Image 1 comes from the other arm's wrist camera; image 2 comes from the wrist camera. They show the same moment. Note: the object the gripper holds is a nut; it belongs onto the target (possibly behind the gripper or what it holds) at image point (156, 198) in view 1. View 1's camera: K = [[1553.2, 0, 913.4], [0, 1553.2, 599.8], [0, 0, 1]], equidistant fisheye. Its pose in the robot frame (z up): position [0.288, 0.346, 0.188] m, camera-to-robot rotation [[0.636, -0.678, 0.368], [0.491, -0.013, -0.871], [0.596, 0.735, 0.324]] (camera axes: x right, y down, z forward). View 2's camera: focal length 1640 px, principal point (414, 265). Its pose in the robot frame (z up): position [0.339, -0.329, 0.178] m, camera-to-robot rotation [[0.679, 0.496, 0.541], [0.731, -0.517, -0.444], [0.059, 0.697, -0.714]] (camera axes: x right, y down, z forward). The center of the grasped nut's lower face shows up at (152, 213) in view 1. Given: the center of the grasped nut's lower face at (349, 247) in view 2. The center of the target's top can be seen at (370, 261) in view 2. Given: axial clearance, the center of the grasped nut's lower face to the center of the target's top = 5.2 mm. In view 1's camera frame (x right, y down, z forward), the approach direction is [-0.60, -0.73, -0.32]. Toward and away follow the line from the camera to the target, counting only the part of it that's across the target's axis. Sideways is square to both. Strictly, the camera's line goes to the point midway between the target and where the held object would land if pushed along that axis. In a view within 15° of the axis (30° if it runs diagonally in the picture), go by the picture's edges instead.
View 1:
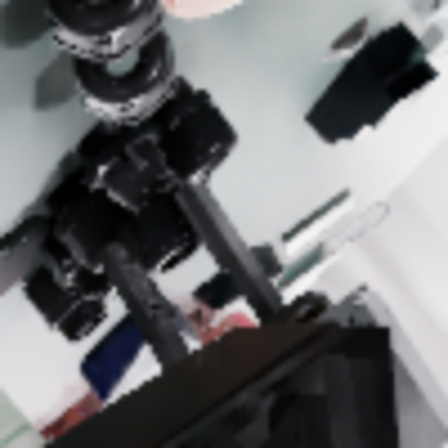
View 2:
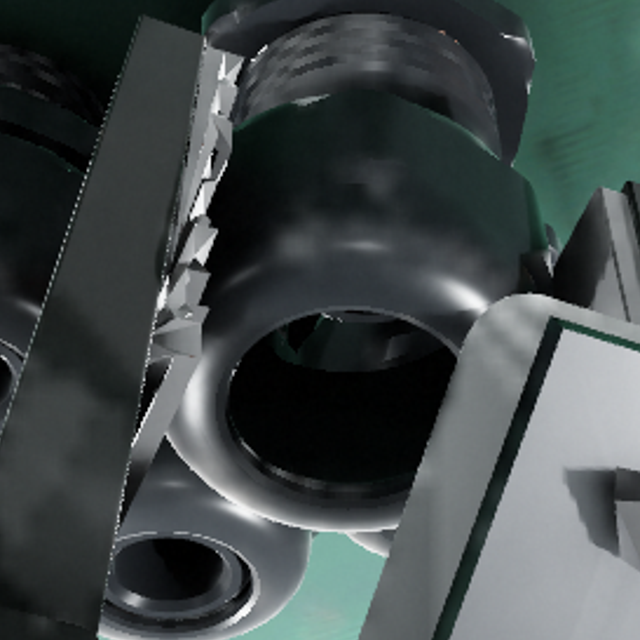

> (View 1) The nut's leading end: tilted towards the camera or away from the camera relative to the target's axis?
Away
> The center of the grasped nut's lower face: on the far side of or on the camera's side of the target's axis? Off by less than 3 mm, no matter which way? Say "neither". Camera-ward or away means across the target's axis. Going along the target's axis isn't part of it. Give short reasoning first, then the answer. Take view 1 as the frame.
View 1: leading end at (152, 213), target at (156, 198)
View 2: leading end at (349, 247), target at (370, 261)
Let g be the gap along the axis, d the offset away from view 1's camera, and s the offset to the right in view 1
s ≈ -6.1 mm
In view 1 it looks 4.3 mm out along the axis: 0.98 g + 0.18 d = 4.3
In view 2 it looks -2.1 mm across the axis (right is positive): -0.61 d + 0.79 s = -2.1
Solving: g = 5.2 mm, d = -4.5 mm
Answer: Camera's side
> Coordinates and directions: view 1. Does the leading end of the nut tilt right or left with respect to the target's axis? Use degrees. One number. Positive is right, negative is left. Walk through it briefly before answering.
Leading end at (152, 213)
20 mm back along its center line: (172, 246)
If it were straight, that would be at (177, 244)
The difference has a component of 4.6 px left
At about 2.08 px/mm, that's 4.6 / 2.08 = 2.2 mm
Its back end leans asin(2.2 / 20) = 6° that way, so its leading end points right
Answer: 6
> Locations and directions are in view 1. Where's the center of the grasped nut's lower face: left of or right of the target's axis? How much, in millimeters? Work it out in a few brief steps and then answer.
Leading end at (152, 213), target at (156, 198)
Gap along the axis ≈ 5.2 mm
Pushed straight on, it lands at (145, 205)
Its miss has a component of 12.6 px left
Scale that way ≈ 2.07 px/mm
Offset = 12.6 / 2.07 = 6.1 mm
Answer: 6.1 mm left
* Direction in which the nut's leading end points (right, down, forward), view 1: [-0.55, -0.81, -0.20]
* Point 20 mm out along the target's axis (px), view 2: (378, 396)
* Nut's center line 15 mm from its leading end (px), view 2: (349, 335)
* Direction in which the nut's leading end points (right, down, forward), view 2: [-0.03, -0.58, 0.81]
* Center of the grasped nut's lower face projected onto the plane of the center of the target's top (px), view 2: (348, 214)
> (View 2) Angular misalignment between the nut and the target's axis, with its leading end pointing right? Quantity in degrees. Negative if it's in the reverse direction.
1
